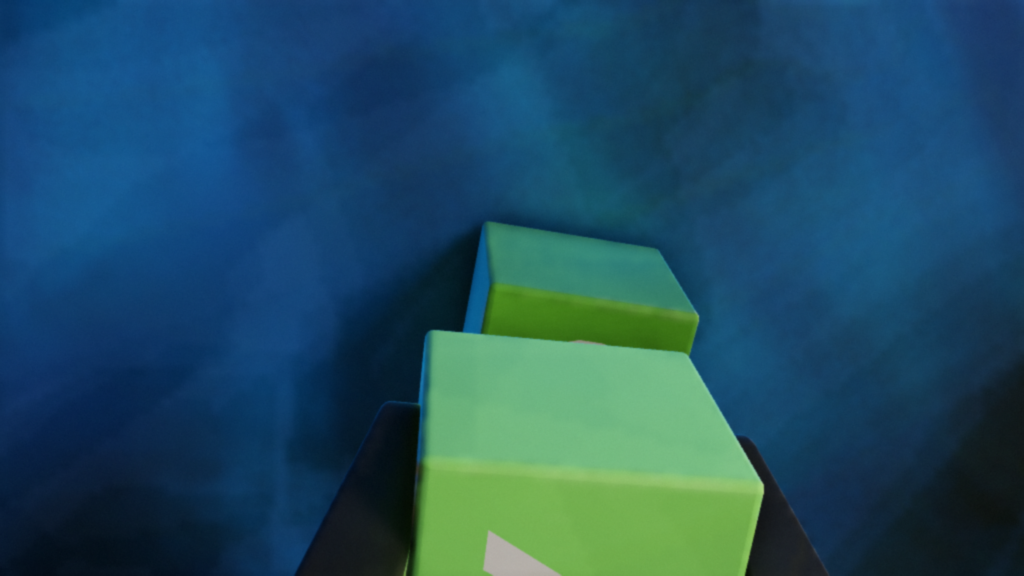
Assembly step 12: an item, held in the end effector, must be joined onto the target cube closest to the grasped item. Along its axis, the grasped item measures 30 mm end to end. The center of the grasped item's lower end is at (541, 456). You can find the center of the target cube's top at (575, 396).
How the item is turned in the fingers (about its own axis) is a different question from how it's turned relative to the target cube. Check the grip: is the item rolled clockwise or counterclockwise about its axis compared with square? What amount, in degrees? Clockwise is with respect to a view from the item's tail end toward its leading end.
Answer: 1° counterclockwise
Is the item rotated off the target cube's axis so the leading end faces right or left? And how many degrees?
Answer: 1° left
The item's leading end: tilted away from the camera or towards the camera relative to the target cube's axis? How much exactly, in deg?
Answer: 2° away
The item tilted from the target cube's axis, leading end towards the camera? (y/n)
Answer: No
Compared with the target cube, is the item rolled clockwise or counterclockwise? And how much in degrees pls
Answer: 4° counterclockwise
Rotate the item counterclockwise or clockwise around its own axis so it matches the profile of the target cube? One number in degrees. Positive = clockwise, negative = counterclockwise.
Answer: 4
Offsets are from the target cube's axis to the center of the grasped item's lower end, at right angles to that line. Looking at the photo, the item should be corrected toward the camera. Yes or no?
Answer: No
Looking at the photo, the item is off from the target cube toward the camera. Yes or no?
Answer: Yes
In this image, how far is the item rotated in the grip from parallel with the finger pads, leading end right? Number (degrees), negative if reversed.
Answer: 0
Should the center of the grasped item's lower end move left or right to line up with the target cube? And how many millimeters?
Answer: 5.8 mm right
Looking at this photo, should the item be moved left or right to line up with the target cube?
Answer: It should be moved right.
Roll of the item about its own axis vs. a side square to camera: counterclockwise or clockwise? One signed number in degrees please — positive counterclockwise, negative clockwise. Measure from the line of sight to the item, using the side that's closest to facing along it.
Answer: -17
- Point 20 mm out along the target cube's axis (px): (594, 470)
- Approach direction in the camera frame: [-0.06, -0.36, 0.93]
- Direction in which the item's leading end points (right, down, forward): [-0.06, -0.33, 0.94]
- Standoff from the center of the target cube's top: 24.8 mm
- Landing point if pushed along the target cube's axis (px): (526, 365)
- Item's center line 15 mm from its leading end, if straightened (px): (554, 531)
